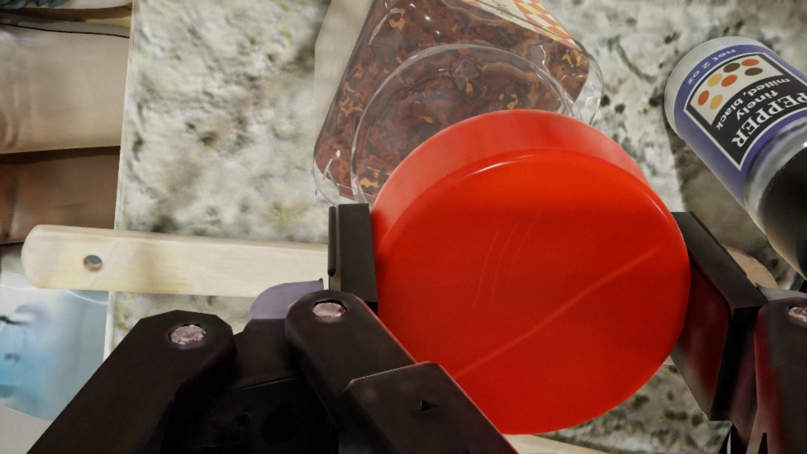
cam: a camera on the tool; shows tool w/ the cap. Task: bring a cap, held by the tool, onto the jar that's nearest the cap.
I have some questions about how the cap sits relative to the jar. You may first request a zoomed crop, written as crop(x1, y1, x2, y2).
crop(290, 0, 730, 440)
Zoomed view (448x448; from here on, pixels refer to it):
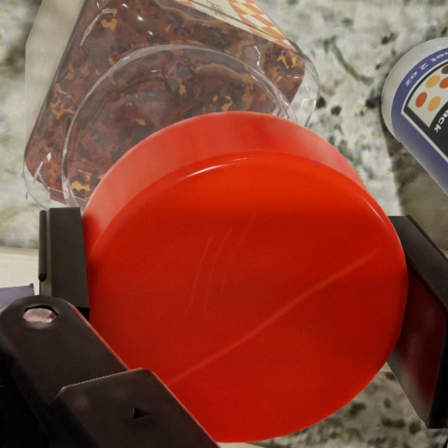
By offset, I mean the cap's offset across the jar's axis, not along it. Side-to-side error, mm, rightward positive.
2.2 mm
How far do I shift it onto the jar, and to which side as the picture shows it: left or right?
2.2 mm to the left
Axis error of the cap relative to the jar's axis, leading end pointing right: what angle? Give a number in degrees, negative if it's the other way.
0
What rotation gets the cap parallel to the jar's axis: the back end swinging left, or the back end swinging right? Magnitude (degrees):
0 degrees
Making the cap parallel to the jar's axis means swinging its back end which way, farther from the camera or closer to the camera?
Farther
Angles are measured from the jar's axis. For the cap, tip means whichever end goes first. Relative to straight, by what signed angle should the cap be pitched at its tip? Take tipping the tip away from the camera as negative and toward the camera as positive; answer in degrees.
+4°
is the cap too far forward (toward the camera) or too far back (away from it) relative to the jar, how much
too far back, 3.9 mm
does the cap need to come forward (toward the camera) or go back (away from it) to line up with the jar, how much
forward, 3.9 mm
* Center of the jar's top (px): (194, 202)
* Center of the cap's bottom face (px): (224, 254)
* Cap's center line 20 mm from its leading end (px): (242, 307)
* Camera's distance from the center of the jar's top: 18.2 cm
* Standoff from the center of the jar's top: 15.7 mm
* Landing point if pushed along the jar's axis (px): (210, 215)
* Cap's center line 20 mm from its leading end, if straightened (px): (245, 313)
